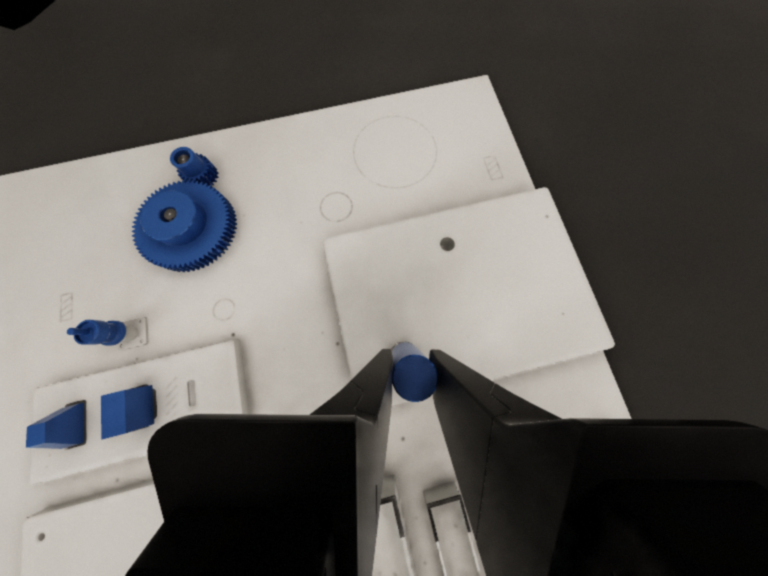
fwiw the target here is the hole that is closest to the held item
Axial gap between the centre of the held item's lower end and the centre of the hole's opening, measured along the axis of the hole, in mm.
Can't tell exactly when looking along the axis: roughly 0 to 12 mm. A look from the side would settle it.
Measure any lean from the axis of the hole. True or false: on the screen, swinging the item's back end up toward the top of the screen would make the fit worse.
False
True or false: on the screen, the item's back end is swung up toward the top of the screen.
False
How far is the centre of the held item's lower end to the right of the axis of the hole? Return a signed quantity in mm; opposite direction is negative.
0.0
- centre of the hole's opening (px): (404, 356)
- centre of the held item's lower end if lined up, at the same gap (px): (405, 357)
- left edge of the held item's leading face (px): (390, 357)
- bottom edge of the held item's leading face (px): (405, 372)
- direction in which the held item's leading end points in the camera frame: [0.02, 0.12, 0.99]
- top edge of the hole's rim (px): (404, 341)
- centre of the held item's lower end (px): (405, 357)
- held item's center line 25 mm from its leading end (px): (409, 365)
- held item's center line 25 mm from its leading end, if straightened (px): (409, 359)
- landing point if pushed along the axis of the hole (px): (404, 356)
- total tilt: 5°
